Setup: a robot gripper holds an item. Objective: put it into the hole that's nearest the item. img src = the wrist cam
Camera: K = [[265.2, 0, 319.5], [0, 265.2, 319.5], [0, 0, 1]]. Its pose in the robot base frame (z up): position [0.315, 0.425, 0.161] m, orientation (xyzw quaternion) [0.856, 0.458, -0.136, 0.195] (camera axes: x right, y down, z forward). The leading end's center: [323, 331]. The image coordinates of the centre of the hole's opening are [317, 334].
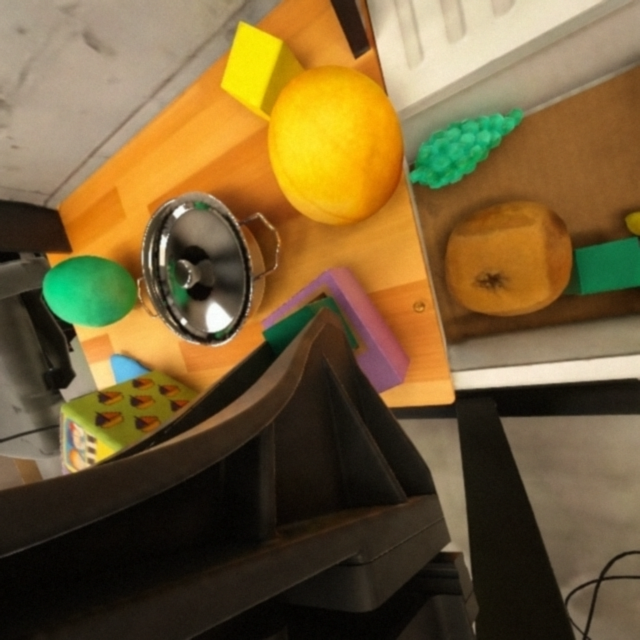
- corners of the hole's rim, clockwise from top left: [280, 324], [323, 291], [360, 347], [312, 374]
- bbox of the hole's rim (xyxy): [280, 291, 360, 374]
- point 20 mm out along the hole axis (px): [300, 345]
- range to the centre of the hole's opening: 14.7 cm
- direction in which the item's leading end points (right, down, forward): [0.41, -0.22, 0.89]
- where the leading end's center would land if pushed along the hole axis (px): [323, 331]
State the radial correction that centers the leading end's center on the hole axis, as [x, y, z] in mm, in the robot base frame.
[0.0, -4.5, 0.0]
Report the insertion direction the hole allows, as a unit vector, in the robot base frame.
[0.00, 0.00, -1.00]
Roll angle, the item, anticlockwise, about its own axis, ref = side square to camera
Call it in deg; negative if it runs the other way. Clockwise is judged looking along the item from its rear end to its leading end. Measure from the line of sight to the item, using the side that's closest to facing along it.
-5
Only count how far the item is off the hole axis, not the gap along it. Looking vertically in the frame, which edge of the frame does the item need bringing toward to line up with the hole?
The bottom edge
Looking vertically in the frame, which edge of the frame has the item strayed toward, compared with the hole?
The top edge
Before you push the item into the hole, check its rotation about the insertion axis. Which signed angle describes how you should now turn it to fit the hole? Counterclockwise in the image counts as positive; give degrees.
+5°
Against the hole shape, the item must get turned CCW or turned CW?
CCW
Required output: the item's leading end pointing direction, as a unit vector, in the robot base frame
[-0.01, 0.00, -1.00]
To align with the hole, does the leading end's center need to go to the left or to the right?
left
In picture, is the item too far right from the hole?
Yes
